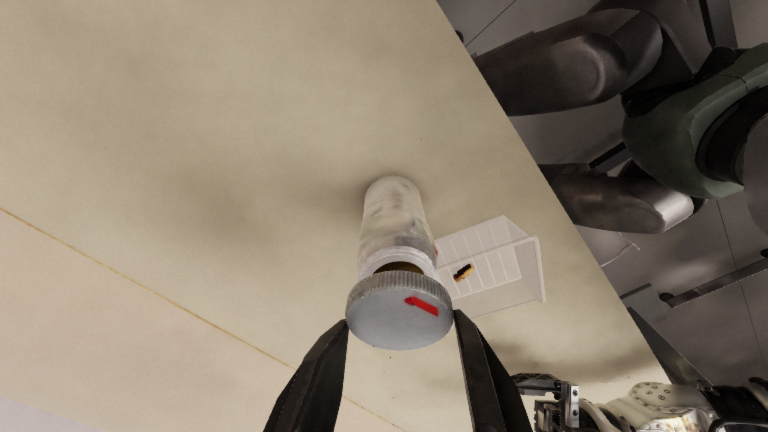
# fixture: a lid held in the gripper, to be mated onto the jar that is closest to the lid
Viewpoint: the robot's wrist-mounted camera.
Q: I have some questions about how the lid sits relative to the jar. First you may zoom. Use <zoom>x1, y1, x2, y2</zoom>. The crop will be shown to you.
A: <zoom>330, 200, 490, 360</zoom>
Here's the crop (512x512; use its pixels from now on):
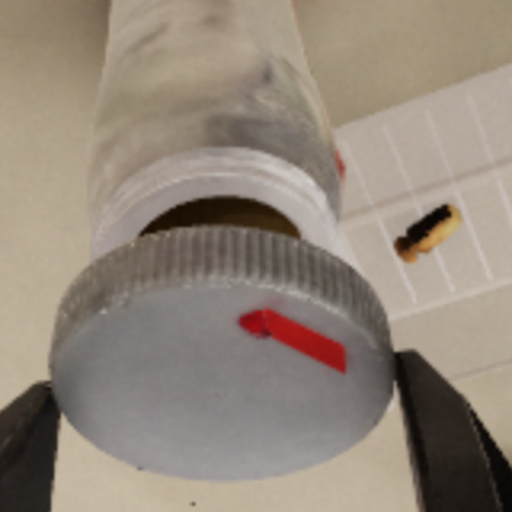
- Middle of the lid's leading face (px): (219, 339)
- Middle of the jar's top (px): (216, 273)
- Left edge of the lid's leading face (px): (56, 341)
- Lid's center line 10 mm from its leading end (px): (220, 399)
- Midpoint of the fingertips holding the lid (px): (222, 368)
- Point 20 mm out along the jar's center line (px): (222, 365)
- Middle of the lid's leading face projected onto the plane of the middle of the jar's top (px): (214, 249)
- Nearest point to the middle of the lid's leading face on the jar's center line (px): (222, 364)
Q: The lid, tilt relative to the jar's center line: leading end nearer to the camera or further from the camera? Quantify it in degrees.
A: Nearer, 5°
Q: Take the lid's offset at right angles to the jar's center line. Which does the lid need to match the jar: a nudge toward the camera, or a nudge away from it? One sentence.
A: It needs a nudge away from the camera.
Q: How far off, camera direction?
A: 5.5 mm too close to the camera.
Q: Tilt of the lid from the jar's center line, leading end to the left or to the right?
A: Right
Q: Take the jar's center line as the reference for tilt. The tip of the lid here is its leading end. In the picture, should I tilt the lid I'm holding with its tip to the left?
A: Yes
